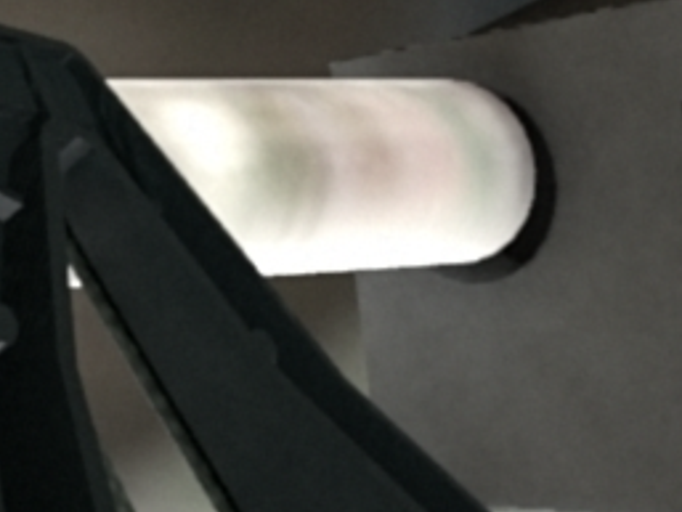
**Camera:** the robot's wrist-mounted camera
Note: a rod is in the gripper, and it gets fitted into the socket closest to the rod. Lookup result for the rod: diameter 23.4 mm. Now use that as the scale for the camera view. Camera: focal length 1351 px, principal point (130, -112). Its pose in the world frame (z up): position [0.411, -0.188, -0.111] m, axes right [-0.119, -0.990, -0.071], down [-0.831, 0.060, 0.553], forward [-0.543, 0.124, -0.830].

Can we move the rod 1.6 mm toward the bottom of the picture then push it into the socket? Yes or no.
No. Tilt the rod's tail end 4° further from the camera, pivoting on its leading end. Then make that move, and push it straight in.

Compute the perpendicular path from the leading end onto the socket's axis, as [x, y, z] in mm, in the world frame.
[-1.0, -0.2, 1.2]

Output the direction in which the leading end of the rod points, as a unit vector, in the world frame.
[-0.60, -0.55, -0.58]

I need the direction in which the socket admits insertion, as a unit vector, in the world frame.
[-0.57, -0.61, -0.55]

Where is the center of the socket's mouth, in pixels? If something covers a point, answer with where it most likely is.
(465, 181)

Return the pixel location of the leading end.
(453, 169)

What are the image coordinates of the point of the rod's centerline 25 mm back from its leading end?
(351, 172)

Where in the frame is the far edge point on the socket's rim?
(382, 183)

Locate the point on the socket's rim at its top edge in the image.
(457, 82)

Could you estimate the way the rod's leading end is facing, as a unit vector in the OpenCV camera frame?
[0.66, 0.14, 0.74]

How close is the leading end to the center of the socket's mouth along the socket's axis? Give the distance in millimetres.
2.5 mm

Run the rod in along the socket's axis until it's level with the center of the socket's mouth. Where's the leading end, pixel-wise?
(463, 169)
